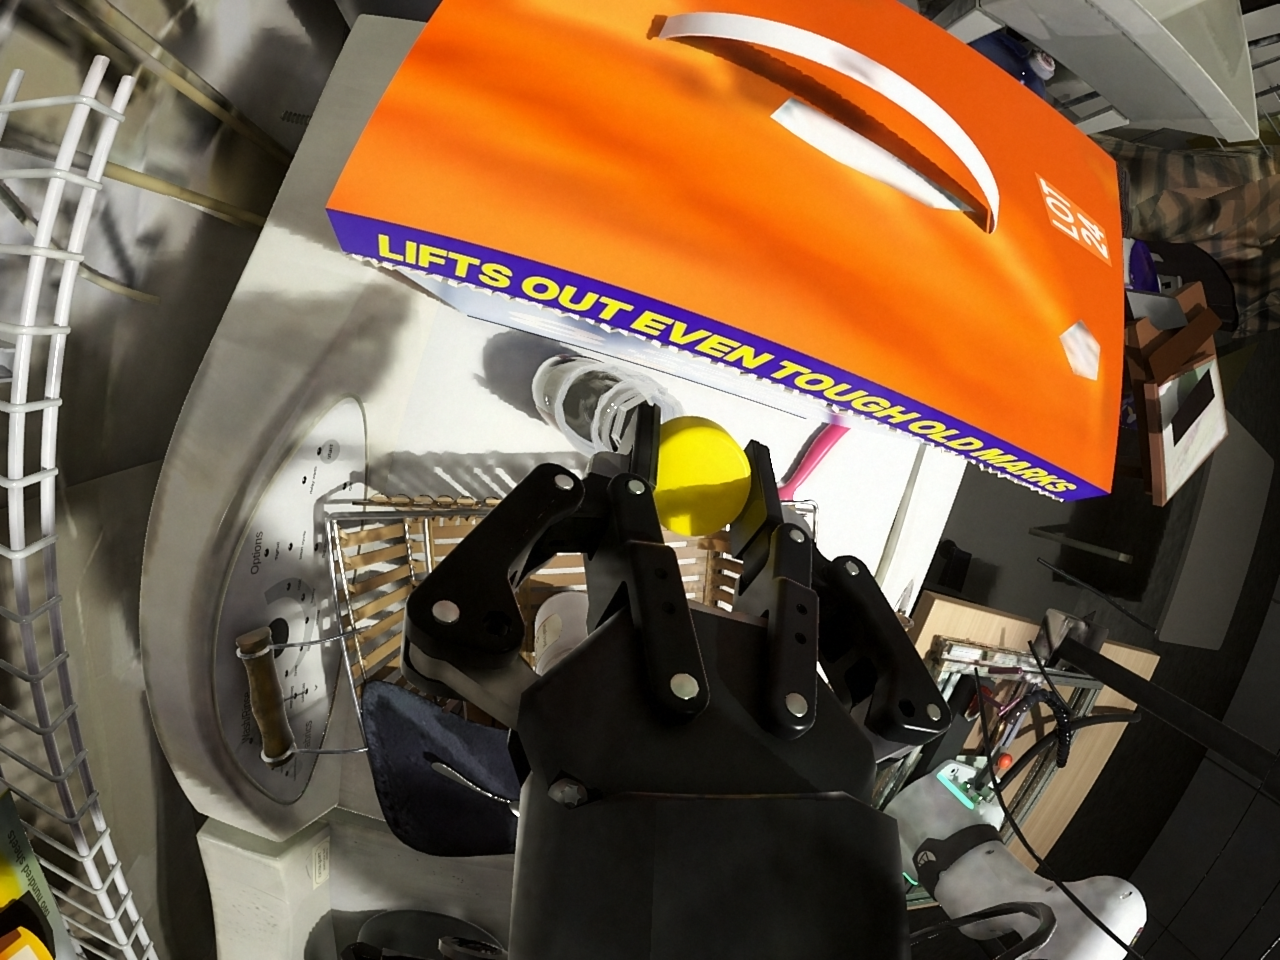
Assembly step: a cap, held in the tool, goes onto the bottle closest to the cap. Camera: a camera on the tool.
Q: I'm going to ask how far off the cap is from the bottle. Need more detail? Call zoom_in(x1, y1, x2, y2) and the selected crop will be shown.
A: zoom_in(590, 370, 810, 590)
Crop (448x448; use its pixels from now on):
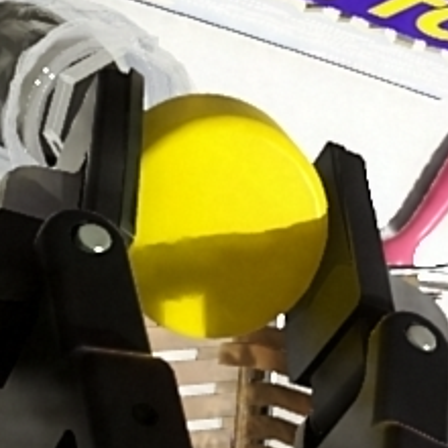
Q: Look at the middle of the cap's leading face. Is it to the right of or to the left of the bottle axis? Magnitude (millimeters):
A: right, 5.2 mm
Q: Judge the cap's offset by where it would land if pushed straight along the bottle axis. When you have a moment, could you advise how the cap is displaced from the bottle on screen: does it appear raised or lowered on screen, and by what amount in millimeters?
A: Lowered, 8.6 mm
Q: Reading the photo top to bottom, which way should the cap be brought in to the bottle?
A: Toward the top
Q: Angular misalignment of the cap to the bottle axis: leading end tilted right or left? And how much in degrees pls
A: right, 3 deg
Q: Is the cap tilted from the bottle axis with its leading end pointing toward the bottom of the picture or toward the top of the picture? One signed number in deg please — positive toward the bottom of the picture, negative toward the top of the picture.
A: -7
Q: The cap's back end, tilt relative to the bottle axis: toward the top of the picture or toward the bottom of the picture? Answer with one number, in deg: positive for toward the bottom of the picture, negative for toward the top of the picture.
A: 7
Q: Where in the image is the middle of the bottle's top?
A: [132, 128]
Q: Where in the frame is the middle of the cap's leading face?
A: [202, 201]
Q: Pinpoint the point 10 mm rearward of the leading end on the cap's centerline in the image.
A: [214, 220]
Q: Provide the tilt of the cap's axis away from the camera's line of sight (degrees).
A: 20 deg
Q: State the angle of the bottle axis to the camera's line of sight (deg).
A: 13 deg
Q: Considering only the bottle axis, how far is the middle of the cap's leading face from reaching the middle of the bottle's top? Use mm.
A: Can't tell exactly when looking along the axis: about 24 to 48 mm. A side view would settle it.
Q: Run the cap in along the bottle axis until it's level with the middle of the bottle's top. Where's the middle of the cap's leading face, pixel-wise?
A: [160, 173]
